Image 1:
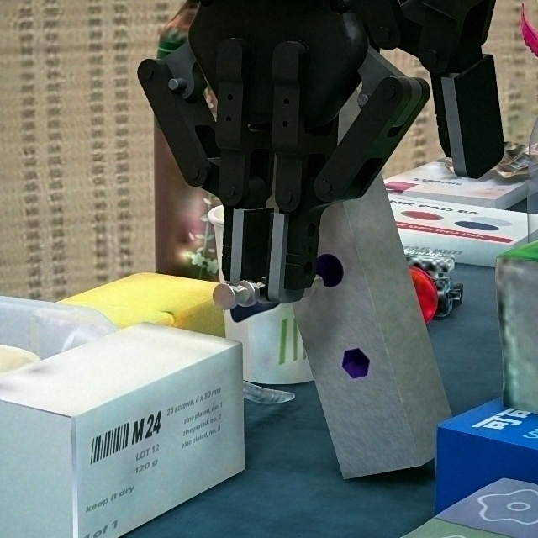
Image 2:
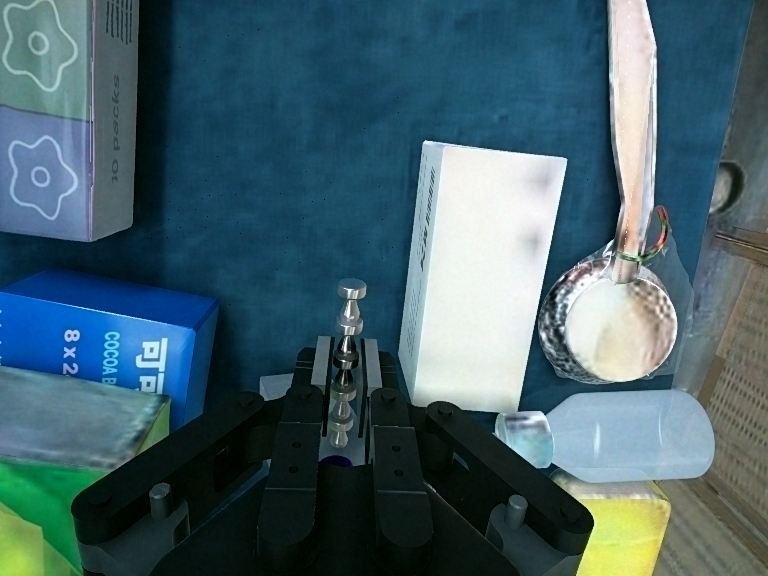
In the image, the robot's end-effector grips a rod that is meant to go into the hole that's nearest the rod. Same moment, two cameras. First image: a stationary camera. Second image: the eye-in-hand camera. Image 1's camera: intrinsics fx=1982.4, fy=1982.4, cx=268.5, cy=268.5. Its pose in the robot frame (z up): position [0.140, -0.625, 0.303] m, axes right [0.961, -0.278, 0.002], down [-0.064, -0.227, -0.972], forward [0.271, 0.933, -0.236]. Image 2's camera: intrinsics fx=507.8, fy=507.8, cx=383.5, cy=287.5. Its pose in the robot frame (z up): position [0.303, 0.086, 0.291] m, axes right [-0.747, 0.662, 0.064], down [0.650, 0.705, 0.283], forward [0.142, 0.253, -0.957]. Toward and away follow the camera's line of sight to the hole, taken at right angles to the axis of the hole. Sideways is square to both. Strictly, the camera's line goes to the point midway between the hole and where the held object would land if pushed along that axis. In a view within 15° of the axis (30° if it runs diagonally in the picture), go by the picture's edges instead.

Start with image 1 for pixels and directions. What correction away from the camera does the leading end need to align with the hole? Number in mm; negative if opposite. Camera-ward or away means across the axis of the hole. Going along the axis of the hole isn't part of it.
-2.3

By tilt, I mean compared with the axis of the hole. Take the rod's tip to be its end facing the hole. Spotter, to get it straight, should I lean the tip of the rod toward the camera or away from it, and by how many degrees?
Toward the camera, 3°

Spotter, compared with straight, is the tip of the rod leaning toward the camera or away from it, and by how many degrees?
Away from the camera, 3°
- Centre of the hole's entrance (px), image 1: (328, 270)
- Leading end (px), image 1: (318, 282)
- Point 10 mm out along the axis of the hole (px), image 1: (317, 275)
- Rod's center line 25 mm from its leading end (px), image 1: (289, 286)
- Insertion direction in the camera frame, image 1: [0.50, -0.20, 0.84]
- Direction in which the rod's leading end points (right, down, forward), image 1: [0.51, -0.07, 0.86]
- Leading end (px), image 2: (338, 444)
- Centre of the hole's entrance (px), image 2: (335, 465)
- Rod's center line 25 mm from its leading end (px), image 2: (342, 398)
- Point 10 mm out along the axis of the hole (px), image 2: (337, 445)
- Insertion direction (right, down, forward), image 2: [-0.08, 0.96, 0.28]
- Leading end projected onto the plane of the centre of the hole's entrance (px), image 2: (337, 460)
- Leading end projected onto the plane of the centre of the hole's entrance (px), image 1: (327, 278)

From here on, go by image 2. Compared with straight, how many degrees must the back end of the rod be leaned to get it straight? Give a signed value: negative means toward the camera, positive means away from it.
+8°
